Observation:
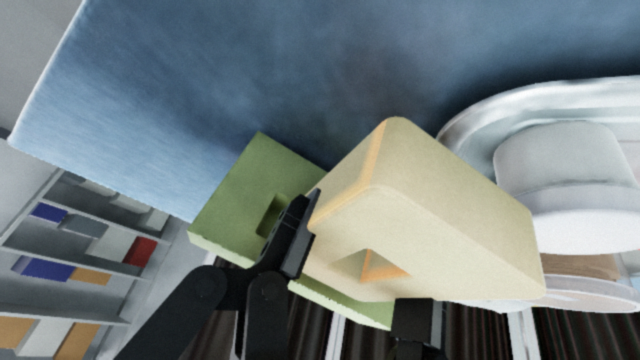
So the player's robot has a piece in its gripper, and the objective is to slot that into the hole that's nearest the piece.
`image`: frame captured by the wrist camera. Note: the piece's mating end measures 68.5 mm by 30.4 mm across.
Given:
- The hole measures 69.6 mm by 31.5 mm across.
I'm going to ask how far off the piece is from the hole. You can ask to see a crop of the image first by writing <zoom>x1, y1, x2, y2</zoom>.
<zoom>180, 0, 540, 360</zoom>
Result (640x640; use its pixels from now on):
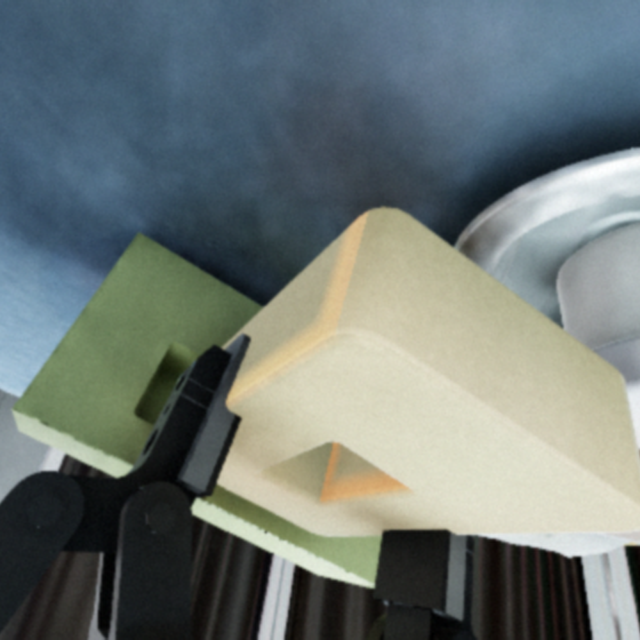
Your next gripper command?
Tilt the piece's rear end 4° towards the camera, pivoting on its leading end. Shift the piece 14 mm up in the image and 1 mm towards the camera. Then push it straight in.
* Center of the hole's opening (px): x=235, y=419
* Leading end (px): x=254, y=455
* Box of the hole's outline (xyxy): [131, 339, 321, 500]
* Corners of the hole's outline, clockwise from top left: x=172, y=339, x=321, y=423, x=299, y=500, x=131, y=414
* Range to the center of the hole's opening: 16.5 cm
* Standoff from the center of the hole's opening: 4 mm
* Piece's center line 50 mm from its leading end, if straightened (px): x=332, y=435
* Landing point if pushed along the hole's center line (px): x=249, y=456
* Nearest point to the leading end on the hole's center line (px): x=239, y=417
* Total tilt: 4°
